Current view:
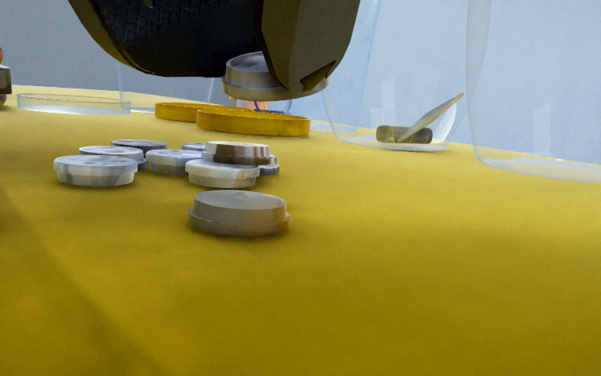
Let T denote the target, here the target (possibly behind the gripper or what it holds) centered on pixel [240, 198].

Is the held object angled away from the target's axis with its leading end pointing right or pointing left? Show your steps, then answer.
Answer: Leading end at (276, 86)
10 mm back along its center line: (273, 44)
If it were straight, that would be at (279, 44)
The difference has a component of 6.4 px left
At about 4.21 px/mm, that's 6.4 / 4.21 = 1.5 mm
Its top leans asin(1.5 / 10) = 9° that way, so its leading end points right
Answer: right
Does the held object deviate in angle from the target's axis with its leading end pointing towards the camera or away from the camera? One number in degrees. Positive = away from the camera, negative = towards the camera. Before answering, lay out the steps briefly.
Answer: If it were straight, the held object would be seen about 90° from end-on
It's seen about 75° from end-on
Its top leans 90 - 75 = 15° towards the camera, so its leading end points away from the camera
Answer: 15
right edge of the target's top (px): (286, 201)
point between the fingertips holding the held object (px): (272, 91)
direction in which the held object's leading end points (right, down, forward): [0.06, 0.90, 0.42]
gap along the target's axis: 28.4 mm
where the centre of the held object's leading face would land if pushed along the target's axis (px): (268, 200)
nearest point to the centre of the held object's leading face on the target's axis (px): (247, 84)
